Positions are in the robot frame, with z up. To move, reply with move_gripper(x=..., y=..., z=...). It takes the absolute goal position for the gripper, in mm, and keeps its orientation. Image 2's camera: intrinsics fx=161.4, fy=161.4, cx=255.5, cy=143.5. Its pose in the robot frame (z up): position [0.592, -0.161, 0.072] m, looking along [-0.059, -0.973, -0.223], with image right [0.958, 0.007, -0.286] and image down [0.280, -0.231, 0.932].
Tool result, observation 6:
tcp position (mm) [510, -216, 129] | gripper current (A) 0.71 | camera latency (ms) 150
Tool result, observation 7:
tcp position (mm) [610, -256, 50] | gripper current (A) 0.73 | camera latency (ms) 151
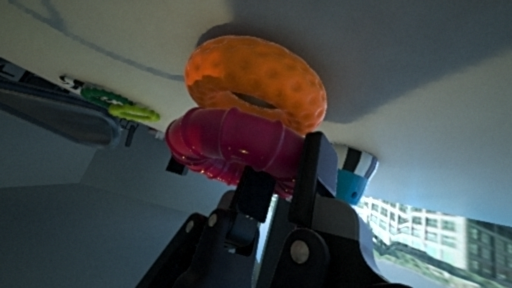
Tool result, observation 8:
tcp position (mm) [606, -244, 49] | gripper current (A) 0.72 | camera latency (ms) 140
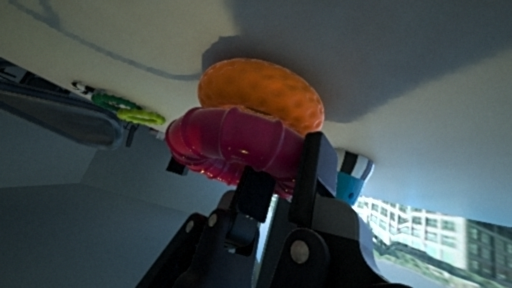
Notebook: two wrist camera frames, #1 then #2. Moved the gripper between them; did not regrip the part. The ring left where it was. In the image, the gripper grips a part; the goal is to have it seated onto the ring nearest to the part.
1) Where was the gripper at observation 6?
[510, -216, 129]
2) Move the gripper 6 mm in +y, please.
move_gripper(x=606, y=-238, z=49)
